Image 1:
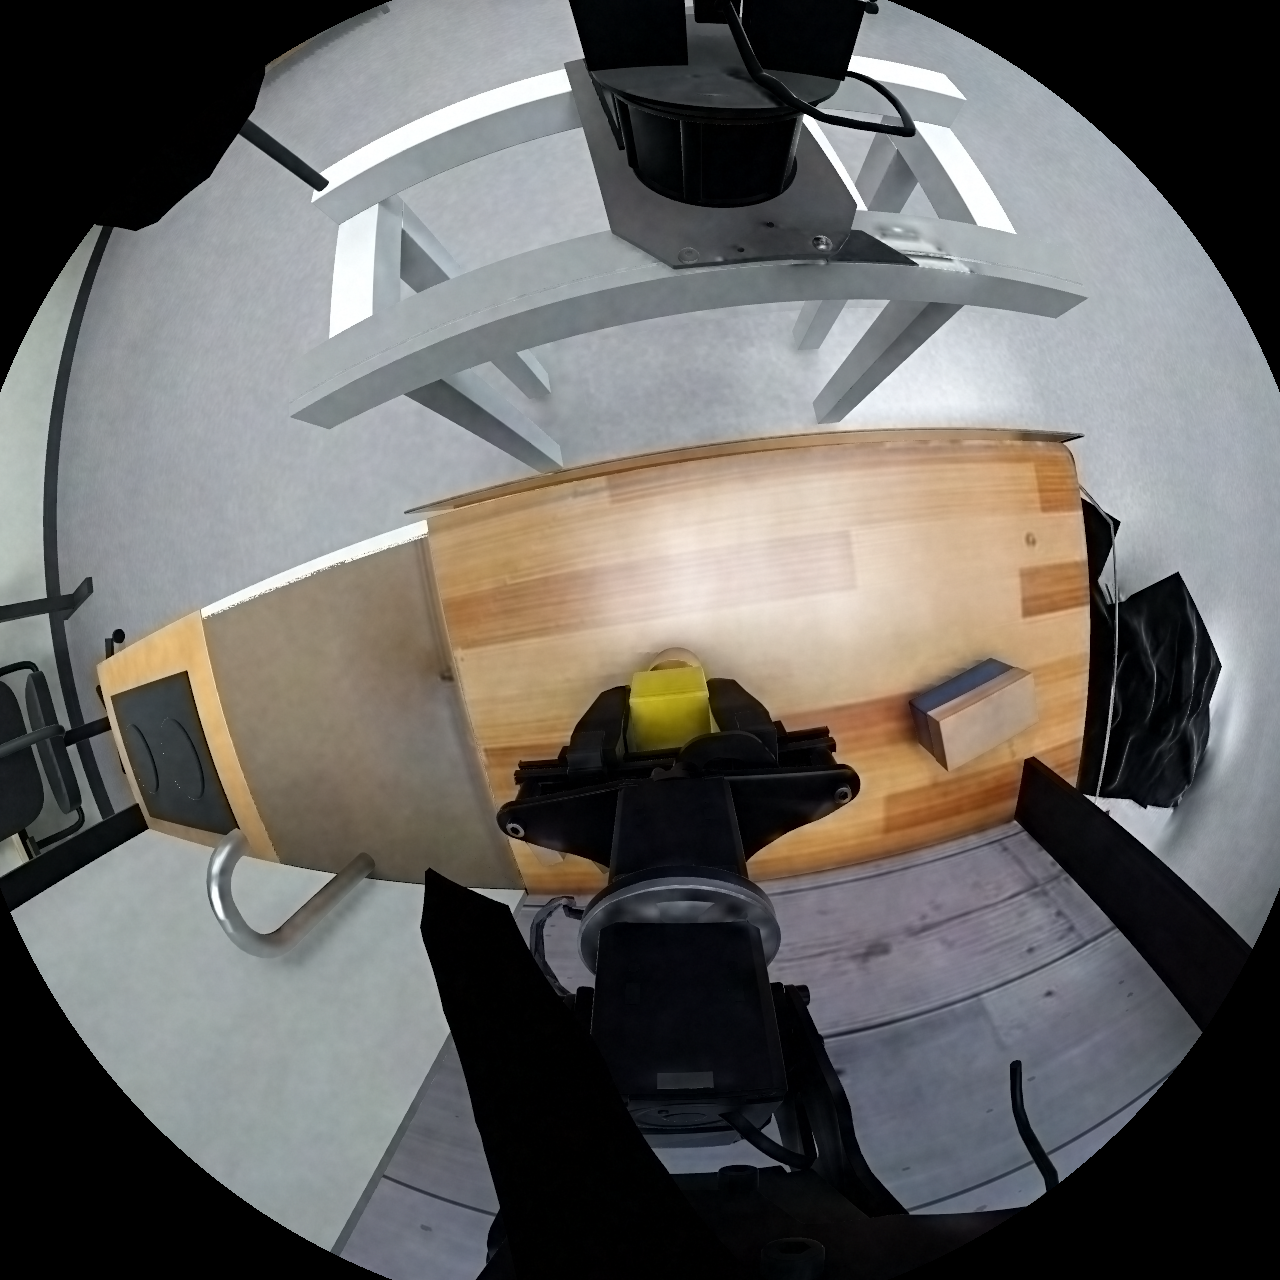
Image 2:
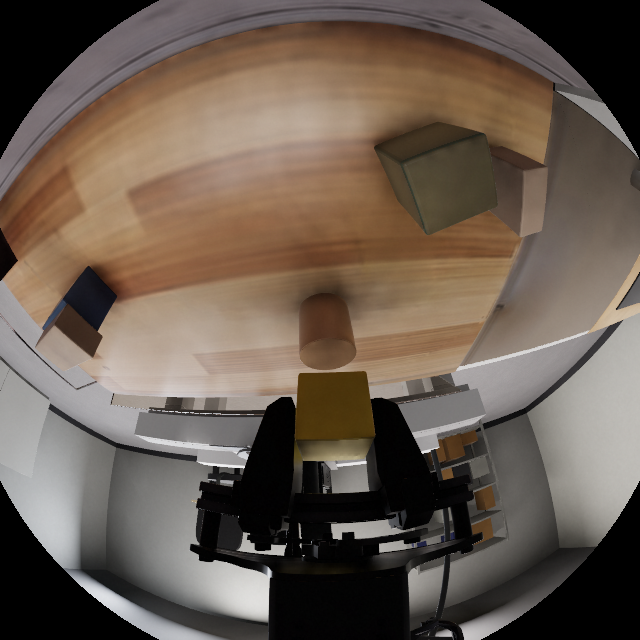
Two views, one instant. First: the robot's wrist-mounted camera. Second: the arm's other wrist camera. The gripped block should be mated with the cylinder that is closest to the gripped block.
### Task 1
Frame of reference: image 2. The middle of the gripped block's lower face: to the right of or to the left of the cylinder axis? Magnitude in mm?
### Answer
0.2 mm right
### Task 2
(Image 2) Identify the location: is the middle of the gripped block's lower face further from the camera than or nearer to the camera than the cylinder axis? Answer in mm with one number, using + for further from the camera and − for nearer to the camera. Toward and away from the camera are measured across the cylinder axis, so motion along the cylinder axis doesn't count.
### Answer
+0.1
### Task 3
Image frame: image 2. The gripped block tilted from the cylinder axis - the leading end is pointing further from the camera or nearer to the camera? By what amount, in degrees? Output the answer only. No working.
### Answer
6° further
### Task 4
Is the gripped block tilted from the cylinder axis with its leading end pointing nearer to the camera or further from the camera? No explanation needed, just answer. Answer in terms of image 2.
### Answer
Further
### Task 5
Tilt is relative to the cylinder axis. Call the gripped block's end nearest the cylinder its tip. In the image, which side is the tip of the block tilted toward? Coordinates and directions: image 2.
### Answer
Right
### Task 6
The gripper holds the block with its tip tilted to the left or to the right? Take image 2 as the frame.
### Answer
The tip is tilted to the right.
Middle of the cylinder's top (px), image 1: x=673, y=690
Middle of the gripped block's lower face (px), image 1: x=671, y=702
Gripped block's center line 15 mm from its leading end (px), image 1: x=671, y=717
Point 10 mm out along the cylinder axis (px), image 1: x=672, y=696
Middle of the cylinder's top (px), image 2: x=328, y=356
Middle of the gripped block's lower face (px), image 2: x=332, y=390
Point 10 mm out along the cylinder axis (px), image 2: x=330, y=374
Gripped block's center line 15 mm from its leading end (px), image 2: x=333, y=420
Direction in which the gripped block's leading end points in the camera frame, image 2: [-0.01, -0.67, 0.74]
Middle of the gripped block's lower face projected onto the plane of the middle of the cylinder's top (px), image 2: x=328, y=356
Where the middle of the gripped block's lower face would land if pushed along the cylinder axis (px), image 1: x=673, y=690
